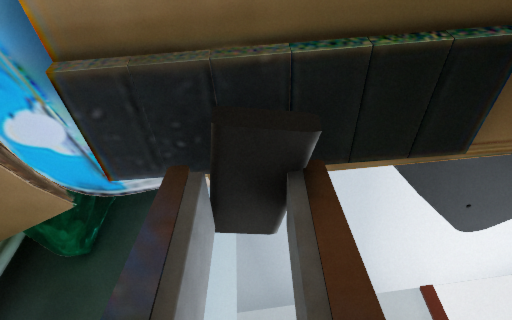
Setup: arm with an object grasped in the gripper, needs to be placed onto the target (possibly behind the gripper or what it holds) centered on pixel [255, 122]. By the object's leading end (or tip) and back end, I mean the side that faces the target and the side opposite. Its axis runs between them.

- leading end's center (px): (252, 176)
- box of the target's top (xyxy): [208, 50, 292, 173]
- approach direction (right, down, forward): [-0.06, -0.71, 0.71]
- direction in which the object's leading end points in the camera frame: [-0.02, -0.80, 0.59]
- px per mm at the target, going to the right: 3.5
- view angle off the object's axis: 56°
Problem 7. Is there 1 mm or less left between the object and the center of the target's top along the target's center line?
no
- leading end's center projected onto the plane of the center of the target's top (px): (247, 114)
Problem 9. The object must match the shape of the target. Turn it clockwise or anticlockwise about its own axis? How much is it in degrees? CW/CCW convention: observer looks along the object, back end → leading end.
10° anticlockwise
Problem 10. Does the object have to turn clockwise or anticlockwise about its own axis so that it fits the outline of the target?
anticlockwise
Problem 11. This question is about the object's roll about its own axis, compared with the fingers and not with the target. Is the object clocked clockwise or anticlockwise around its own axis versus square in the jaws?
clockwise
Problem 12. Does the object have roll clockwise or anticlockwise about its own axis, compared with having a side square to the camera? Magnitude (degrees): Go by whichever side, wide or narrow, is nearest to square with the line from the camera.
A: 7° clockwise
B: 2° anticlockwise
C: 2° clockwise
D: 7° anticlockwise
A
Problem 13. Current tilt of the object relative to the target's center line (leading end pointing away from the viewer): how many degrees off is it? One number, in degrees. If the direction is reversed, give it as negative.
-8
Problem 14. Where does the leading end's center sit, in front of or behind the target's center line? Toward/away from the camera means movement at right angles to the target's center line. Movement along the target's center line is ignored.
in front
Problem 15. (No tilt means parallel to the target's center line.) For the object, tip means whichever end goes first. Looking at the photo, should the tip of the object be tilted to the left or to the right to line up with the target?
To the left.
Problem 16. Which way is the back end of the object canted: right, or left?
It's canted left.
